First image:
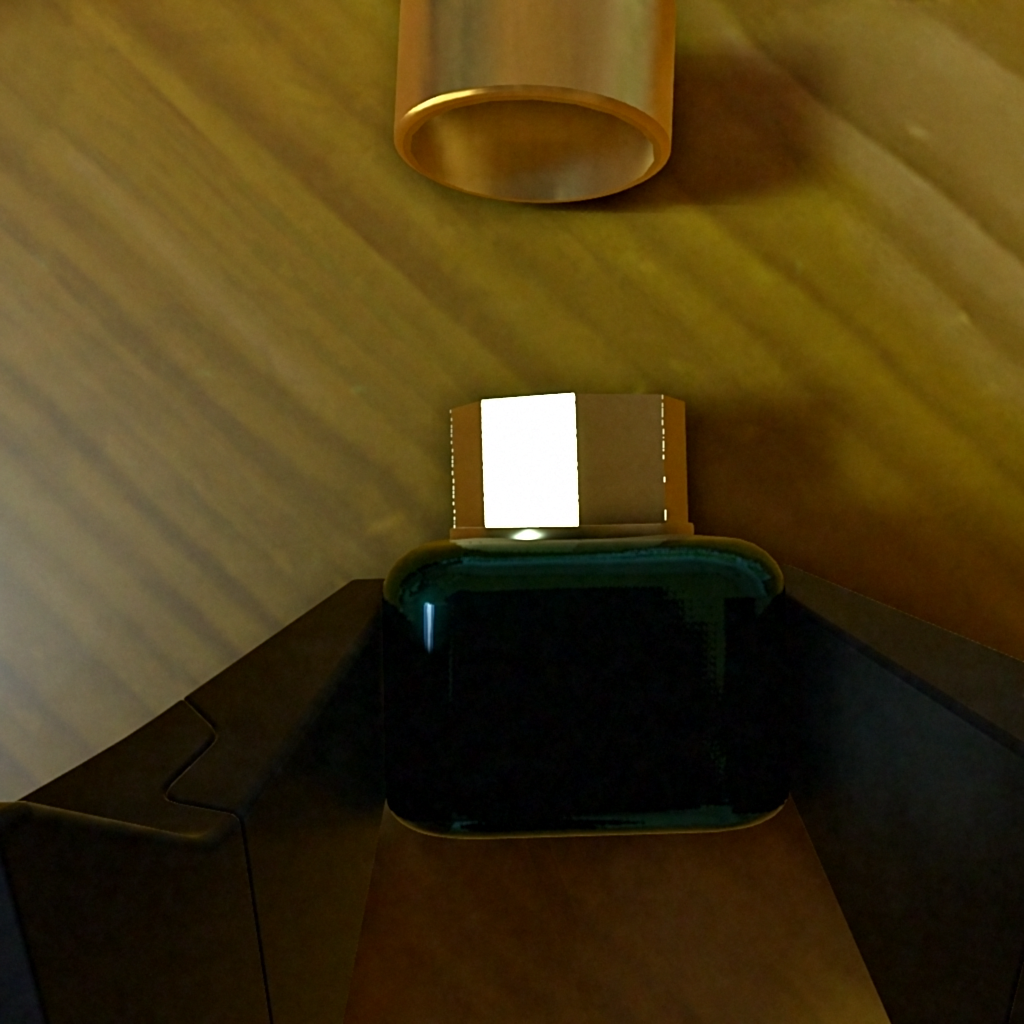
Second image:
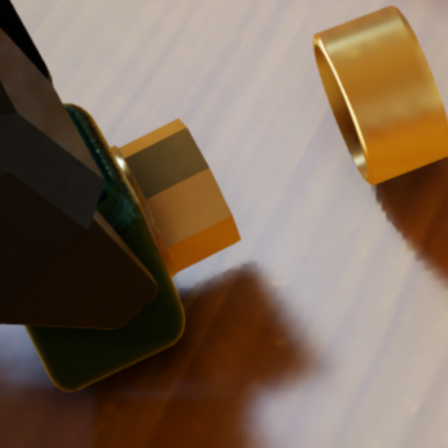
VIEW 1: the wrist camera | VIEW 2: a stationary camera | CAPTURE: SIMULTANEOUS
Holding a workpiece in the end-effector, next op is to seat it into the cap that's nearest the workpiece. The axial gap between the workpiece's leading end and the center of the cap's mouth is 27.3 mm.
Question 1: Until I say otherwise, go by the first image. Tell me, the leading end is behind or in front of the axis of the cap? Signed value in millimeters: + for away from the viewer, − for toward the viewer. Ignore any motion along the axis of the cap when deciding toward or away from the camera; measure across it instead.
+0.2
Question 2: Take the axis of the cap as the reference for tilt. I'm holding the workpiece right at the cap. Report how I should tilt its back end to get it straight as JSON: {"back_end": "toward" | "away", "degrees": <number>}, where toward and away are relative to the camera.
{"back_end": "toward", "degrees": 2}
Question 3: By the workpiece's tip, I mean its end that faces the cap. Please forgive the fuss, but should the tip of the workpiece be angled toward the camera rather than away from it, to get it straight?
No
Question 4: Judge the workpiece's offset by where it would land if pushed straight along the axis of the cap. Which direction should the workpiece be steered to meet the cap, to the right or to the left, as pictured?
It should be steered to the left.
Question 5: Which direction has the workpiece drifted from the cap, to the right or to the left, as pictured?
It has drifted to the right.
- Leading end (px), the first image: x=567, y=402
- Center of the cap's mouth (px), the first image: x=531, y=155
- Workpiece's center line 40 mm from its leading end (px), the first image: x=575, y=768
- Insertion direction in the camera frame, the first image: [0.04, -1.00, 0.05]
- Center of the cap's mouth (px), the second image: x=340, y=110
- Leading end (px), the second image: x=211, y=178
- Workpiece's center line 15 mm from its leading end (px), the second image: x=137, y=212
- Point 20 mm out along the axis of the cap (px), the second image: x=241, y=148
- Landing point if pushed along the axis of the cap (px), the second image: x=348, y=125
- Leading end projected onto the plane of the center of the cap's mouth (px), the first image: x=577, y=158
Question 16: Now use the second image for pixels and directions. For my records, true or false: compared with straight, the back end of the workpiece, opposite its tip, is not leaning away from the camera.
True
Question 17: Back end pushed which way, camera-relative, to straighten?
Away from the camera.
